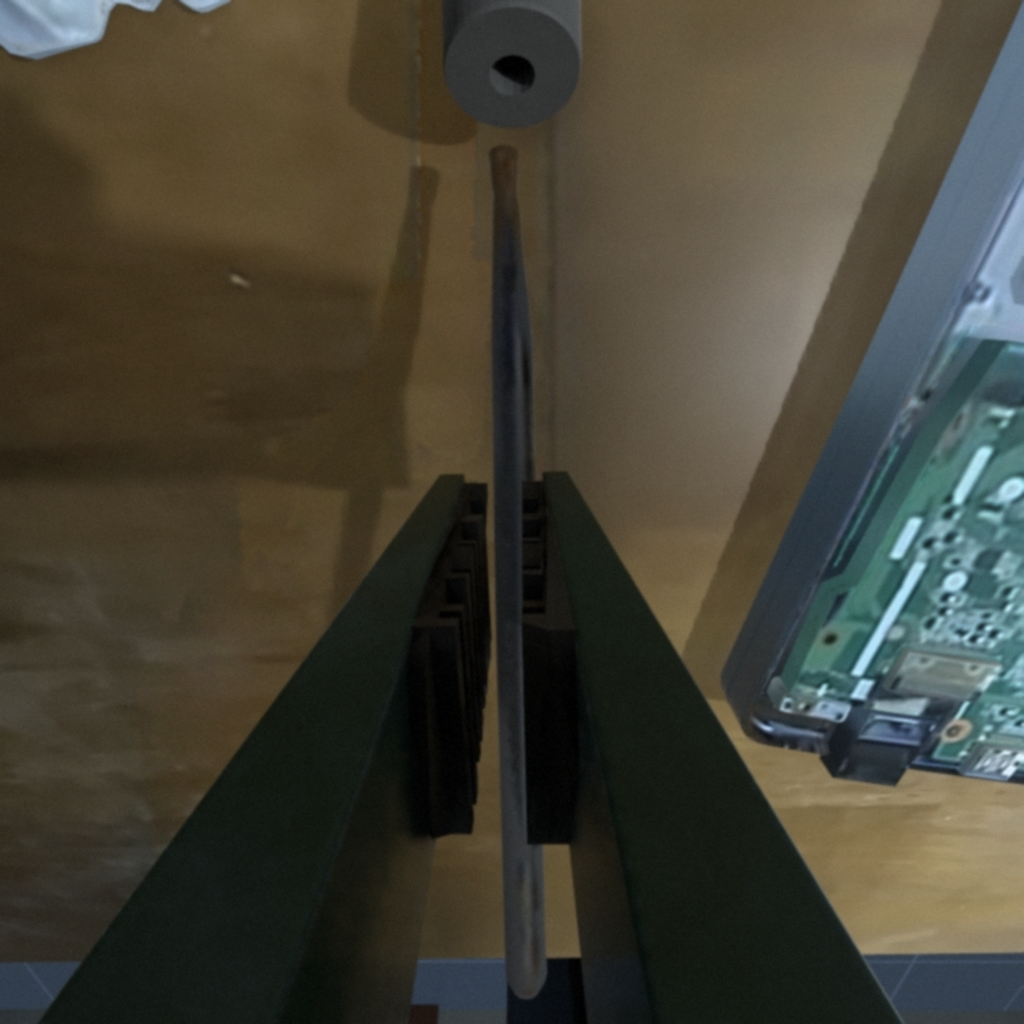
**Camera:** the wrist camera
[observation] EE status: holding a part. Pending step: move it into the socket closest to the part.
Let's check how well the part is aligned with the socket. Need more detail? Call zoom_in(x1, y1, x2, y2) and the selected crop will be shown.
zoom_in(340, 0, 720, 380)
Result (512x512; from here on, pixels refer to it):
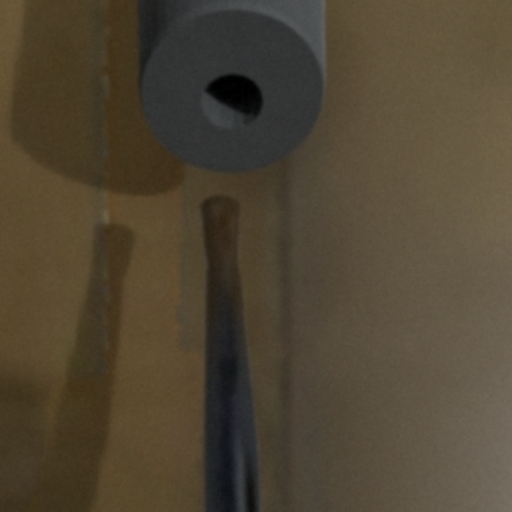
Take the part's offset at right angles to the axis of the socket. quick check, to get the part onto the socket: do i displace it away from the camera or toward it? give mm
toward the camera, 7.8 mm
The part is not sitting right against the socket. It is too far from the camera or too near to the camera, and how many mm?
Too far from the camera, by 7.8 mm.
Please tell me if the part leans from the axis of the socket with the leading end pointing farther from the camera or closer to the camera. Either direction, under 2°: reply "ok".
ok
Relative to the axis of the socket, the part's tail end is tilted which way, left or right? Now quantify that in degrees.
right, 0.6°
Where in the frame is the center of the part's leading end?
(220, 210)
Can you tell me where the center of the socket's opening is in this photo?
(232, 102)
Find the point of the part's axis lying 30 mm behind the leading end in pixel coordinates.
(226, 452)
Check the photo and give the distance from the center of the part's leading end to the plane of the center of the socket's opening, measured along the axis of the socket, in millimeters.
6.4 mm
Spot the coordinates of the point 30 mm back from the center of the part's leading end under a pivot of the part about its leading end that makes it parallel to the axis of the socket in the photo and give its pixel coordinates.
(224, 451)
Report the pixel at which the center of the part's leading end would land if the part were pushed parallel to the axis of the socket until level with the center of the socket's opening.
(219, 158)
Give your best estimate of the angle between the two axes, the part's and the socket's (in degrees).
0.7°
